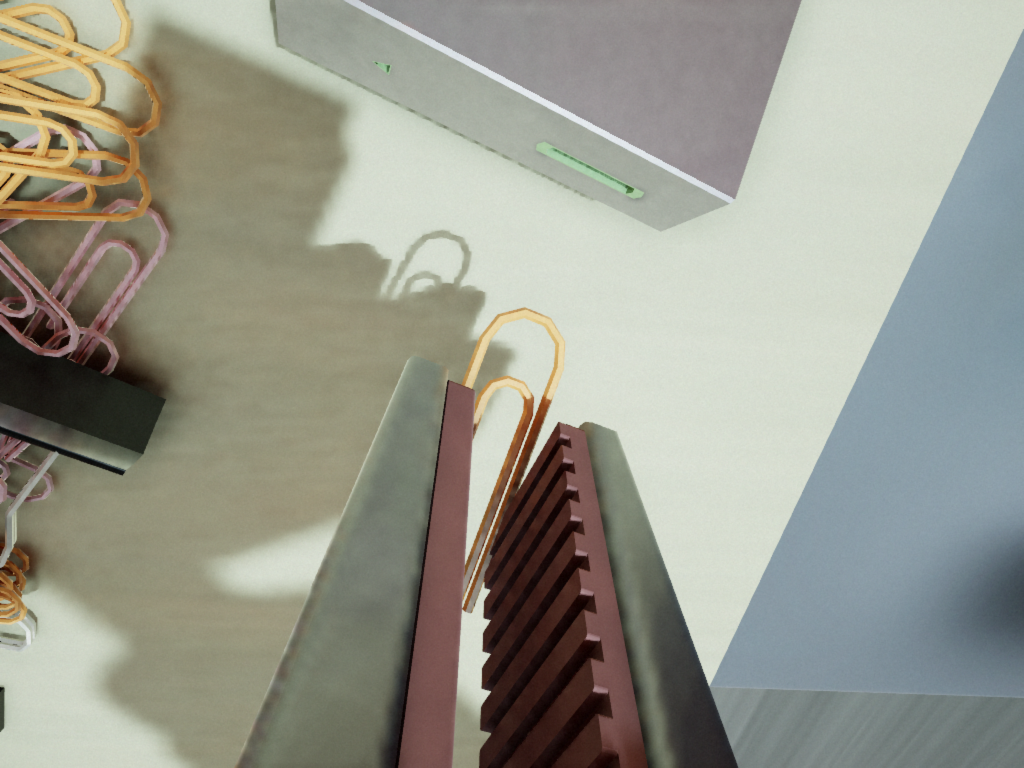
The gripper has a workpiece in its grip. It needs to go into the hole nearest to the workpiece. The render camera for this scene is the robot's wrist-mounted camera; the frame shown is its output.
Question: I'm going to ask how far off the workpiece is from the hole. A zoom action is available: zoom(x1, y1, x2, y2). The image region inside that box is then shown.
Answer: zoom(370, 60, 870, 560)
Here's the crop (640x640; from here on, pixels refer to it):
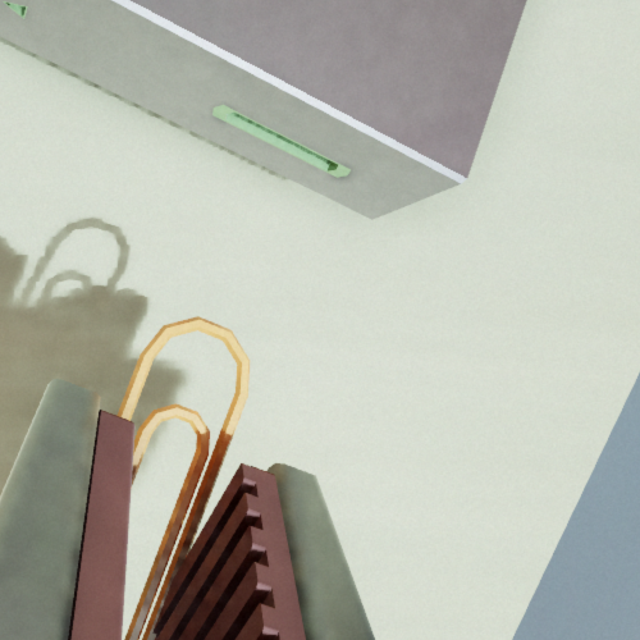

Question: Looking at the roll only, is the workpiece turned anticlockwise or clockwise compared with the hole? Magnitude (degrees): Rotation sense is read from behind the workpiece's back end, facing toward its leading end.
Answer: Anticlockwise, 4°

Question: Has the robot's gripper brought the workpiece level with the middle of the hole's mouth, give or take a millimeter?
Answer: No
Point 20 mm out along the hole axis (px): (210,344)

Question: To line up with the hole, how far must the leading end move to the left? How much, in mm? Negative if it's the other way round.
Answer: -0.3

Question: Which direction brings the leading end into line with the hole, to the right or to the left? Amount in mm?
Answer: Right, 0.3 mm
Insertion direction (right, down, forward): [0.33, -0.94, 0.09]

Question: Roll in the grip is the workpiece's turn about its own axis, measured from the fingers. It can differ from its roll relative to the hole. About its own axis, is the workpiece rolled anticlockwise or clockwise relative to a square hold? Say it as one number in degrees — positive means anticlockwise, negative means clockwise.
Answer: 0

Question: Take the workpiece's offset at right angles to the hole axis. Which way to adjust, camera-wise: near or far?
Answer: Far.

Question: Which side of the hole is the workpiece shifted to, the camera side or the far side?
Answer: The camera side, 1.6 mm.
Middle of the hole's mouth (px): (282,142)
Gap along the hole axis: 18.3 mm

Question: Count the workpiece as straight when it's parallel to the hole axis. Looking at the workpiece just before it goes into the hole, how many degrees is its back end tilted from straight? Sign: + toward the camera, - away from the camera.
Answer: -5°

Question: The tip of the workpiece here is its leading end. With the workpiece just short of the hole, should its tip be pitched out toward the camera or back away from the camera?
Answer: Back away from the camera
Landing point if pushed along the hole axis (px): (282,134)
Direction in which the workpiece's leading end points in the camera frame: [0.35, -0.94, 0.01]

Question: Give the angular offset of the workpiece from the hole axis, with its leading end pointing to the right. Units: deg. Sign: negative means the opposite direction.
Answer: 1
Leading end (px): (214,323)
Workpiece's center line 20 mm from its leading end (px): (134,535)
